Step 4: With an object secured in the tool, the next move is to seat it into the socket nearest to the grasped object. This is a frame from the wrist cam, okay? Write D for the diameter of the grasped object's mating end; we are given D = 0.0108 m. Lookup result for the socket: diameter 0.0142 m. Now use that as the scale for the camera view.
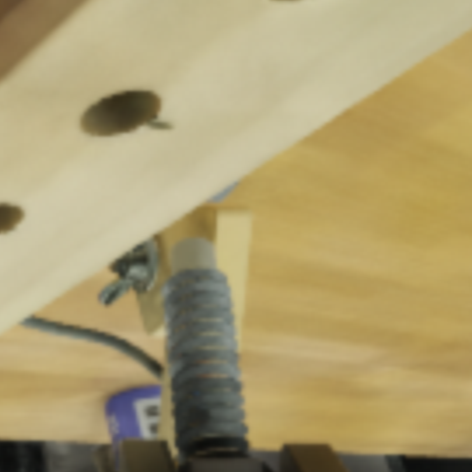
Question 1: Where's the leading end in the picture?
[192, 248]
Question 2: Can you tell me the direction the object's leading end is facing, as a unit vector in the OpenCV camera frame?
[0.00, -0.89, 0.45]
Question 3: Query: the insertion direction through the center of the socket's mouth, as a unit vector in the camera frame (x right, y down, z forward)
[-0.19, -0.93, 0.31]
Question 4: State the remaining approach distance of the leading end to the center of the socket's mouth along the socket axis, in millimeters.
28 mm
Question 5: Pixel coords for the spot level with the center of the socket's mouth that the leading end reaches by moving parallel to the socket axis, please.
[150, 99]
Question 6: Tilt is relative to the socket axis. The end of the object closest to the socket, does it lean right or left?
It leans right.
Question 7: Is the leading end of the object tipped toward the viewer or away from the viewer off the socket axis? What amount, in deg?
away, 11°
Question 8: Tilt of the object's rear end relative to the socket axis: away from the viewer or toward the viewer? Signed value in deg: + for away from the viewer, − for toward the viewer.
-11
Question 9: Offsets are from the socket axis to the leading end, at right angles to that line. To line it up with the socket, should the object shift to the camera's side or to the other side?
the other side
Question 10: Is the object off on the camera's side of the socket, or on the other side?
the camera's side
